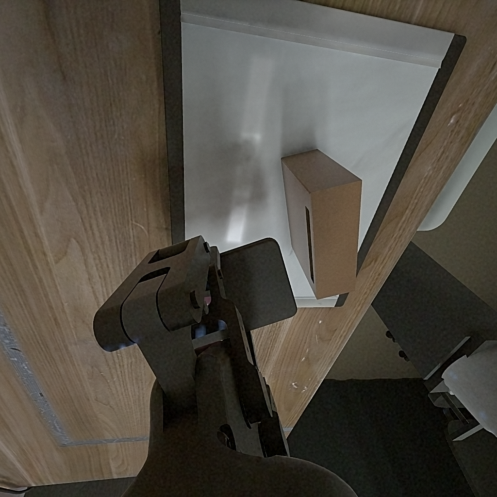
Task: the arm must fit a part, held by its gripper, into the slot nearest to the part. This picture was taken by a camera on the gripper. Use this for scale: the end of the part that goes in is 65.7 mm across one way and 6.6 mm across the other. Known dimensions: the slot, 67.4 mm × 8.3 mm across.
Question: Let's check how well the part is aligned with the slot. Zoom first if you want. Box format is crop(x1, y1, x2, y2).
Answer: crop(200, 170, 380, 350)
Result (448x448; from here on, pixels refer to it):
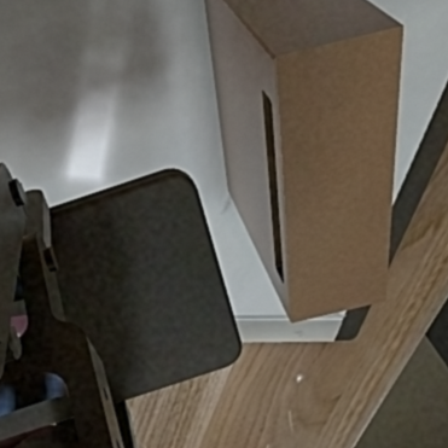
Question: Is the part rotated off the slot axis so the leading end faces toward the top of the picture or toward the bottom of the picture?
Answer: Up
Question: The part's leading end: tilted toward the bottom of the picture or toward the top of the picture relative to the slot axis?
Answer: Up
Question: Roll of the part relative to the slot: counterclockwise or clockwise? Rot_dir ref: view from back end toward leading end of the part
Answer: Counterclockwise
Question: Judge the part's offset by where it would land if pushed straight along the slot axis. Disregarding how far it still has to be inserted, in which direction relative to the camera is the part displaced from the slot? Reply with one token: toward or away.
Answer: toward
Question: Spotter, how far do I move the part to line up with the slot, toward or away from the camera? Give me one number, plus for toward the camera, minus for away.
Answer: -6.3 mm
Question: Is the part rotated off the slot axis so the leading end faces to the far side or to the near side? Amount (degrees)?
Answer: 1° to the near side
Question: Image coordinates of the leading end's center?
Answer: (219, 266)
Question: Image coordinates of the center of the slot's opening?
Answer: (273, 195)
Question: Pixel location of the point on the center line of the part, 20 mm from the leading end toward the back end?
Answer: (152, 288)
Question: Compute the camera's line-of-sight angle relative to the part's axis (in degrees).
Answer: 85
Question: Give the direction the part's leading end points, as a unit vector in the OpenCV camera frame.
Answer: [0.95, -0.32, -0.02]
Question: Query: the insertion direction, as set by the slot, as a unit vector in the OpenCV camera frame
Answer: [0.97, -0.23, -0.01]
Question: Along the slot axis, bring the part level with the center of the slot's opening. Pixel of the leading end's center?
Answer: (293, 248)
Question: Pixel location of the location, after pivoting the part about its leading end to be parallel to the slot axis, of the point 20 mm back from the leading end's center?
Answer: (150, 282)
